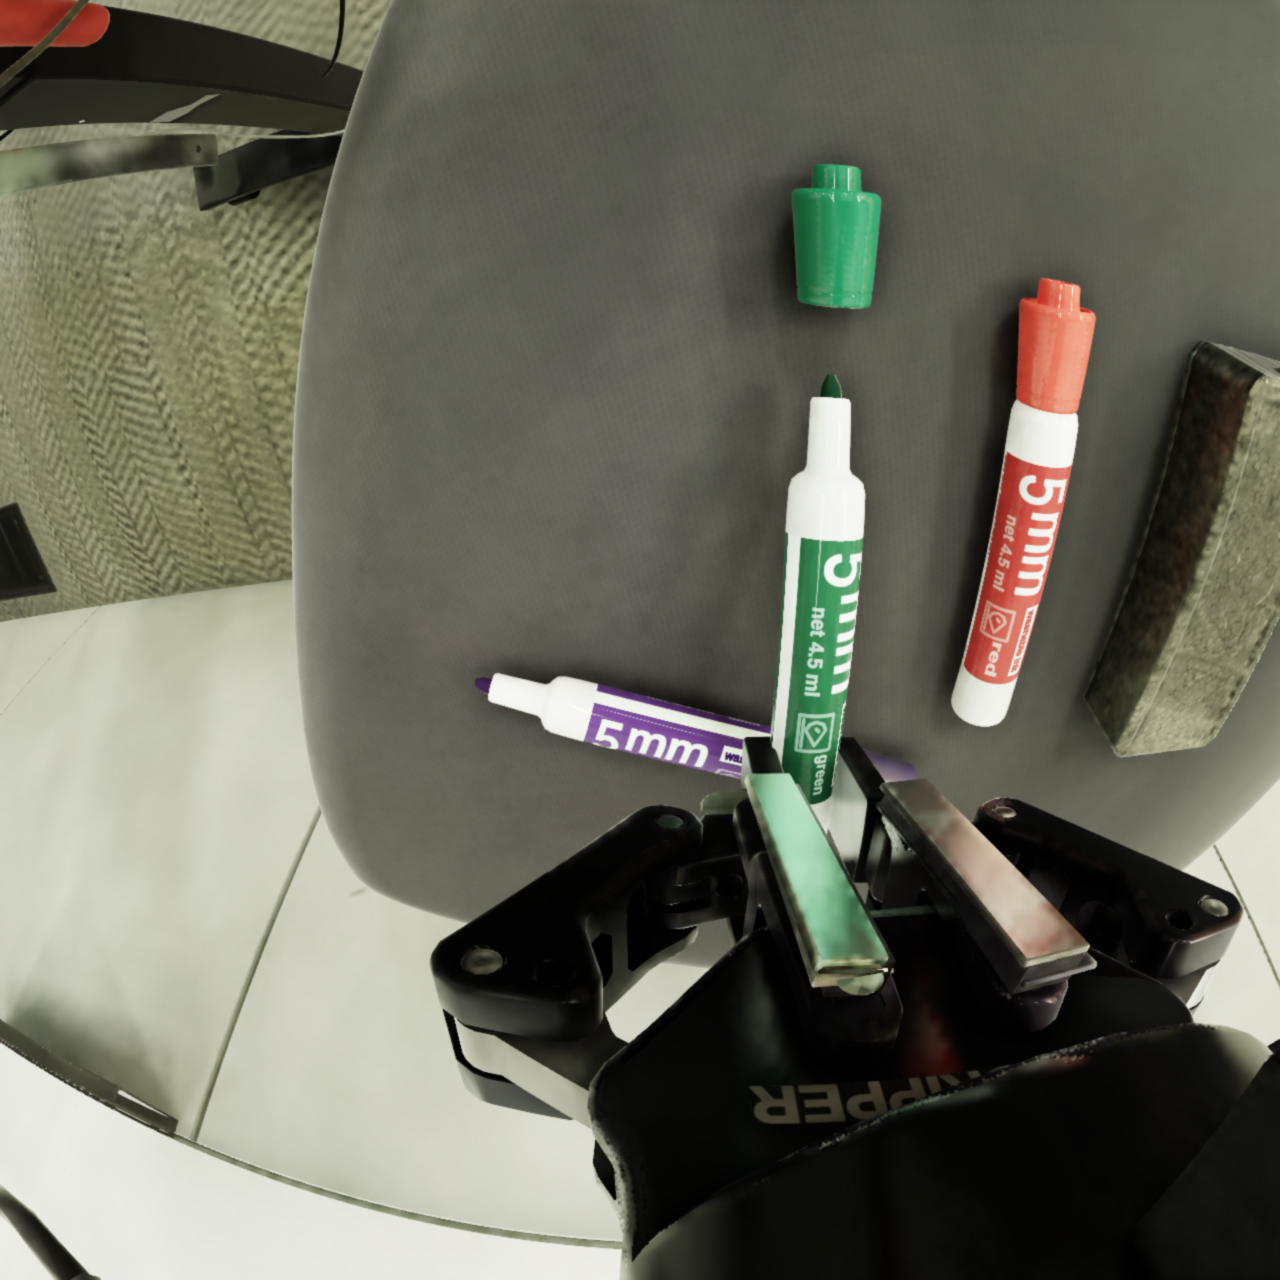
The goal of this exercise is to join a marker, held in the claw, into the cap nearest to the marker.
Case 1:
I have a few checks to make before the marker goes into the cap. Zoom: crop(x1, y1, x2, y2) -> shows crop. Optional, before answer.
crop(670, 240, 980, 550)
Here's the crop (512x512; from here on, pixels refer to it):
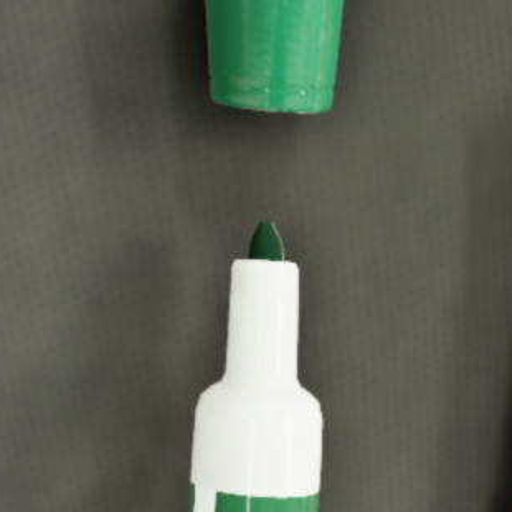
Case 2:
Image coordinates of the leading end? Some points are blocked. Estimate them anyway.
[266, 222]
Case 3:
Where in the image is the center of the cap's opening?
[271, 104]
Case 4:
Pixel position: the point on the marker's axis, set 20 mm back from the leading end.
[261, 373]
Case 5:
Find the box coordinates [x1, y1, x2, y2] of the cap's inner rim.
[218, 97, 323, 112]
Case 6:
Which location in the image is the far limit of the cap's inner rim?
[271, 98]
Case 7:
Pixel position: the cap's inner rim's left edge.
[218, 100]
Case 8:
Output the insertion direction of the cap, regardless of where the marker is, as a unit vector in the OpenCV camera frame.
[-0.05, -0.81, -0.59]
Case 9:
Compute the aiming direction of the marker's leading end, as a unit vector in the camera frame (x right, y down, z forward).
[0.00, -0.94, -0.34]
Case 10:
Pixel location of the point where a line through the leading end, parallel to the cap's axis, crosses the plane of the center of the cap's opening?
[271, 106]
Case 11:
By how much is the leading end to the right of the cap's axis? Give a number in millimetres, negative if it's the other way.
0.1
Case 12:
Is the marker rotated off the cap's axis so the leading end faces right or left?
left
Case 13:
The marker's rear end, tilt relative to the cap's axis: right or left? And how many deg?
right, 2°
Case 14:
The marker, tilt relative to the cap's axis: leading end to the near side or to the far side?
far side
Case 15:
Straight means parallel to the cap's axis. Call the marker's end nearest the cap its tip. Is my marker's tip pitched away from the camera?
Yes.
